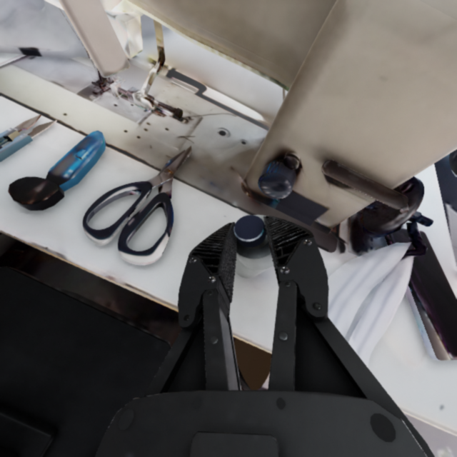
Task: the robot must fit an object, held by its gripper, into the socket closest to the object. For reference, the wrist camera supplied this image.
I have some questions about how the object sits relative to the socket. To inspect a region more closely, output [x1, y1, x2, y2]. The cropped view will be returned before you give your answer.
[200, 190, 300, 290]
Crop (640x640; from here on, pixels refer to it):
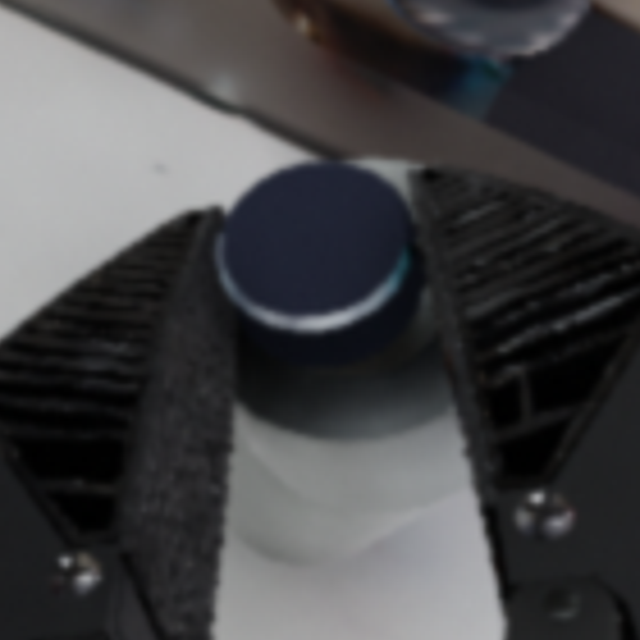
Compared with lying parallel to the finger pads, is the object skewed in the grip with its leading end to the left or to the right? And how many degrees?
1° left
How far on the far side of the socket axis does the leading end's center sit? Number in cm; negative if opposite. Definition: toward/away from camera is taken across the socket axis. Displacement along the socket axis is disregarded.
-0.21
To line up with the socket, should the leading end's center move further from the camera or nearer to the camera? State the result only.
further
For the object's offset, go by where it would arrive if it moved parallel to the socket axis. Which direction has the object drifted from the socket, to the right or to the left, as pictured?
It has drifted to the left.
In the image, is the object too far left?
Yes
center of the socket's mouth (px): (353,290)
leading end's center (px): (328,287)
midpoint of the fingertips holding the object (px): (318,210)
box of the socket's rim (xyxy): [258, 210, 452, 377]
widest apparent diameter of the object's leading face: 192 px
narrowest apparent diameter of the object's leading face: 161 px
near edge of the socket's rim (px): (380,374)
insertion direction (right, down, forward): [0.26, 0.53, 0.81]
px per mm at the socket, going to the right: 7.2
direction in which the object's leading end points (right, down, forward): [0.25, 0.51, 0.82]
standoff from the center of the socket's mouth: 0.63 cm
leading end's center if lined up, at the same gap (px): (347,267)
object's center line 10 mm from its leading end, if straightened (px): (316,248)
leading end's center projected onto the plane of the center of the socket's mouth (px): (336,310)
